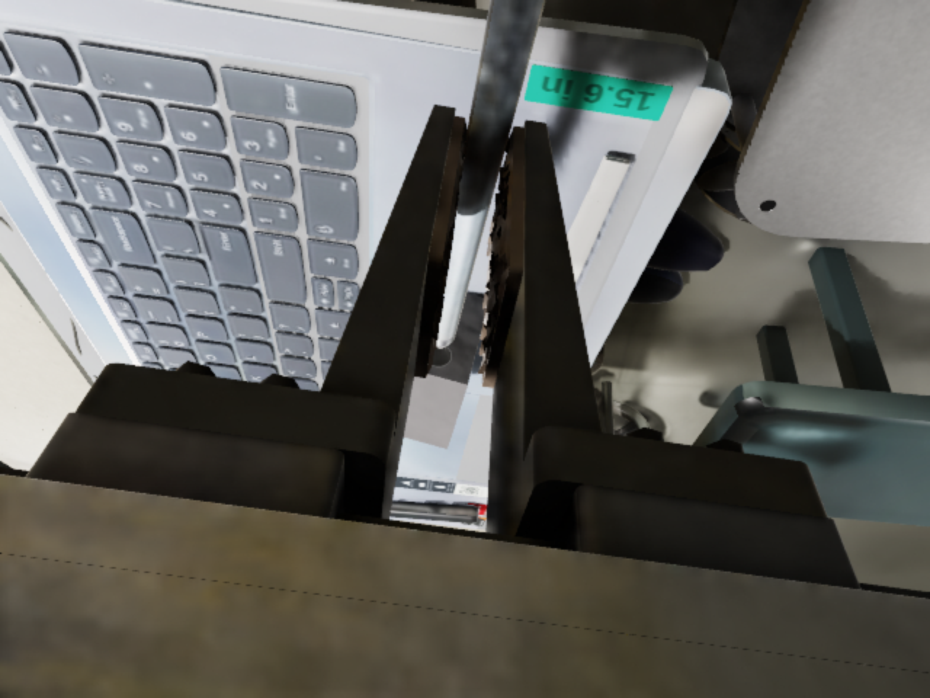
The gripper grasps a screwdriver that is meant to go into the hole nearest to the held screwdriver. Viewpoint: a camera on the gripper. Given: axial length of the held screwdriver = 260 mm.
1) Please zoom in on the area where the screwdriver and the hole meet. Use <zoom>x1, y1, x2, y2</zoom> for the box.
<zoom>350, 290, 500, 440</zoom>
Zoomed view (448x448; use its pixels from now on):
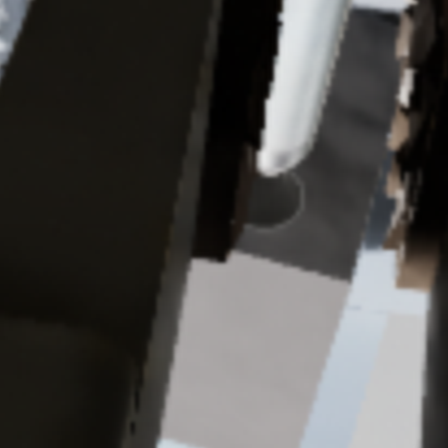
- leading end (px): (270, 166)
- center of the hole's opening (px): (263, 195)
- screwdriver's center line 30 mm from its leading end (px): (298, 45)
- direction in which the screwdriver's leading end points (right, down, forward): [-0.12, 0.39, 0.91]
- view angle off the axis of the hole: 33 degrees
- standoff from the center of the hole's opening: 9.8 mm
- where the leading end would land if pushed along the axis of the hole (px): (259, 213)
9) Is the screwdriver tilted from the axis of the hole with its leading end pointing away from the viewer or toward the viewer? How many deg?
away, 11 degrees
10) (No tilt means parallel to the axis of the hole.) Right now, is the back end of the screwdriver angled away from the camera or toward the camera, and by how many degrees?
Toward the camera, 11 degrees
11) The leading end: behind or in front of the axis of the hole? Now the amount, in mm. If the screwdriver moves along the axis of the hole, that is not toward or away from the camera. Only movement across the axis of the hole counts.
in front, 2.6 mm
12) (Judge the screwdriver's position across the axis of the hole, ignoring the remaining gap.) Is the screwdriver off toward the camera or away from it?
toward
